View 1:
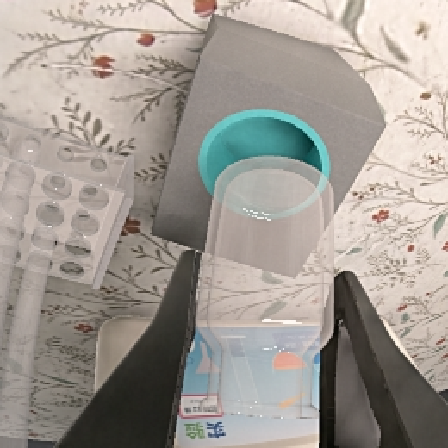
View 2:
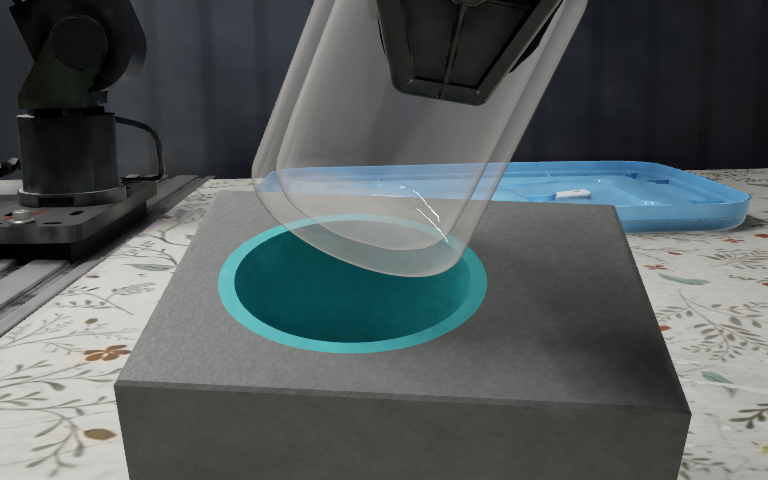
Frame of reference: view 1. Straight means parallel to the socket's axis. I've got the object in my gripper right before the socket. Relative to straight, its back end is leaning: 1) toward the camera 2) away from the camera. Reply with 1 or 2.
2
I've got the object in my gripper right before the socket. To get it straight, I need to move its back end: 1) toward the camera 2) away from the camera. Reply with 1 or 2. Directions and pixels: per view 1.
1
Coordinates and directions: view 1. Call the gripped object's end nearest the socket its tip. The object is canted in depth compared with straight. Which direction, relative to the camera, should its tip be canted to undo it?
Away from the camera
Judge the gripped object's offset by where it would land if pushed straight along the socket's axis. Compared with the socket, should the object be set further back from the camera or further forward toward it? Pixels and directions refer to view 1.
Further forward
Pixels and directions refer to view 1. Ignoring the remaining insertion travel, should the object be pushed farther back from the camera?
No.
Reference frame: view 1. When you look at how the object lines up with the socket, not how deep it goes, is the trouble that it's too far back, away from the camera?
Yes
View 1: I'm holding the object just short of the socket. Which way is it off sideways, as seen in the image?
Right.
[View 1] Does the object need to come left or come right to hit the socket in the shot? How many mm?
Left, 4.7 mm
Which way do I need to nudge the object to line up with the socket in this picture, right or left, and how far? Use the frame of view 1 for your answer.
Left, 4.7 mm
